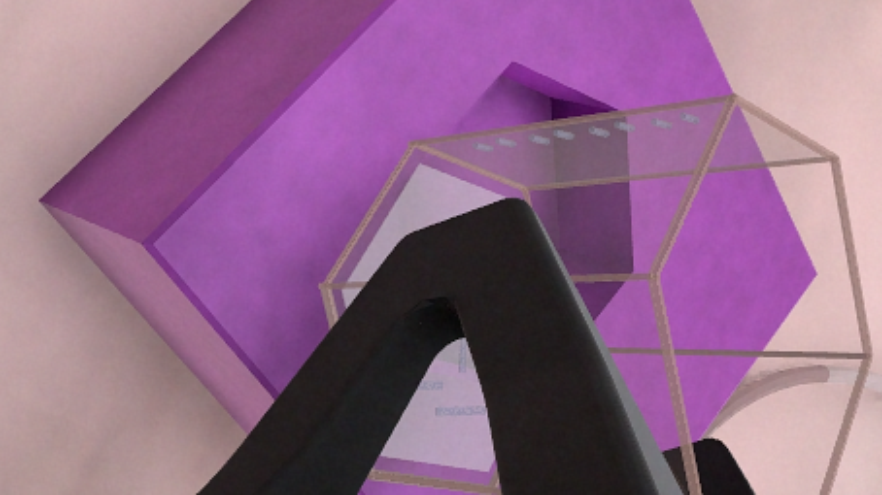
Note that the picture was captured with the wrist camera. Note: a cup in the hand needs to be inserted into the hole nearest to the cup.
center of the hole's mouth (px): (524, 234)
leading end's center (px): (448, 321)
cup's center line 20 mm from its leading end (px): (588, 321)
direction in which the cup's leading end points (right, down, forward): [-0.83, 0.06, 0.55]
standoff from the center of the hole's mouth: 7.1 mm
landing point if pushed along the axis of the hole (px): (410, 307)
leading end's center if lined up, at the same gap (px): (563, 245)
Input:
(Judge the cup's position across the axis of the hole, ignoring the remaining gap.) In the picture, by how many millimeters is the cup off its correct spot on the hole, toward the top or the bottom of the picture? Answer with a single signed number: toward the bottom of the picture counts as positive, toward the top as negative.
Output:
+13.2 mm
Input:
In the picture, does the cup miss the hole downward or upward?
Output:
It misses downward in the picture.
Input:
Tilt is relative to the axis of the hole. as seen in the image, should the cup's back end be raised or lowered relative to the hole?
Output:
it should be lowered.
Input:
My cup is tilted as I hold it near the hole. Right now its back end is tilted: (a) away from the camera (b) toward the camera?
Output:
a
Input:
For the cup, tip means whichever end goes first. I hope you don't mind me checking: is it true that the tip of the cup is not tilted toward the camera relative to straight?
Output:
No
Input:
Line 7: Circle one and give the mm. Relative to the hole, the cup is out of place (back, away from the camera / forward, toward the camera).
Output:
Forward, toward the camera, 14.5 mm
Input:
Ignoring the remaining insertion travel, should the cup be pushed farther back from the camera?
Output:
Yes.
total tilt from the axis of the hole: 16°
